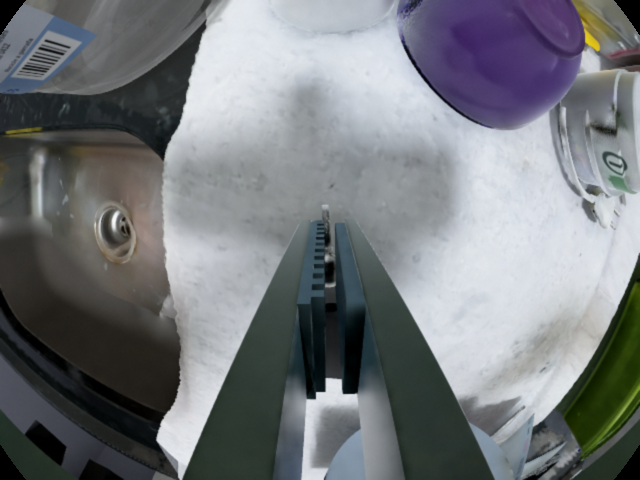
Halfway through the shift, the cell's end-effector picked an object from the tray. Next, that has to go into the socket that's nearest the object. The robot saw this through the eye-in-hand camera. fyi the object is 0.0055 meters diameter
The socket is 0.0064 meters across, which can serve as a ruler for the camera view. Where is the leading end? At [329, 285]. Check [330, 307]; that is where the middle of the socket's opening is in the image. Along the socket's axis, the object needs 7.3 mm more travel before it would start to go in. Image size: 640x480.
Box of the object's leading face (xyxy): [320, 281, 337, 289]
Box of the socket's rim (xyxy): [321, 302, 340, 312]
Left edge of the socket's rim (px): [321, 307]
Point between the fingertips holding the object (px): [328, 255]
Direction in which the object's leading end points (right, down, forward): [0.05, 0.95, 0.30]
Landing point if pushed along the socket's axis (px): [330, 304]

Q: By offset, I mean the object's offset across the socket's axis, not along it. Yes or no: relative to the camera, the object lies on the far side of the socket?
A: Yes

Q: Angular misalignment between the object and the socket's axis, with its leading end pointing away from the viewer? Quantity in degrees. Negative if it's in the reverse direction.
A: 3
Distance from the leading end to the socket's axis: 0.0019 m
